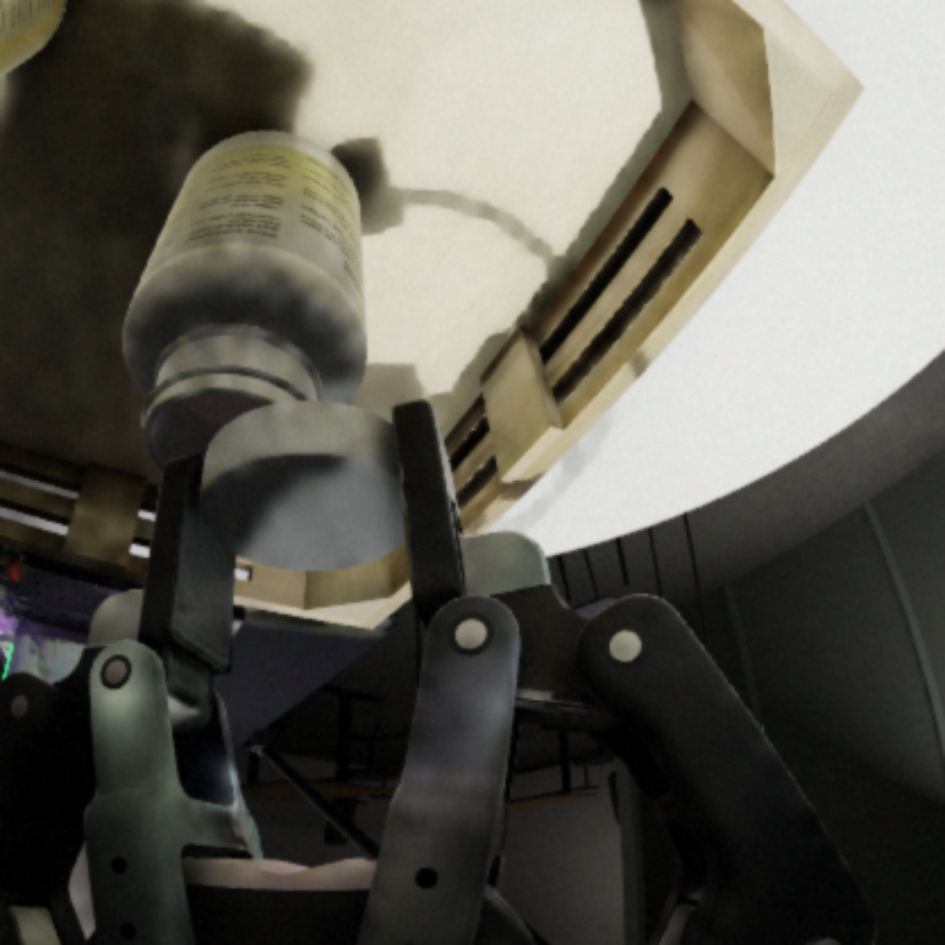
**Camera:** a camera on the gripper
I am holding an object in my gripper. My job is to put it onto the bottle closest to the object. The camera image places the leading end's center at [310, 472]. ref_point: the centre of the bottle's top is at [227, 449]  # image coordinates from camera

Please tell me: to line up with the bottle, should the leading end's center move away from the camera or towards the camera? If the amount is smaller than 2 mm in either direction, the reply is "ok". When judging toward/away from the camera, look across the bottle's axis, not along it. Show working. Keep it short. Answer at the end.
Leading end at [310, 472], bottle at [227, 449]
Gap along the axis ≈ 6.1 mm
Pushed straight on, it lands at [312, 447]
Its miss has a component of 10.7 px towards the camera
Scale that way ≈ 3.18 px/mm
Offset = 10.7 / 3.18 = 3.4 mm
So: Away
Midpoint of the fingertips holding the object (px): [307, 454]
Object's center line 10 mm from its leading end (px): [309, 516]
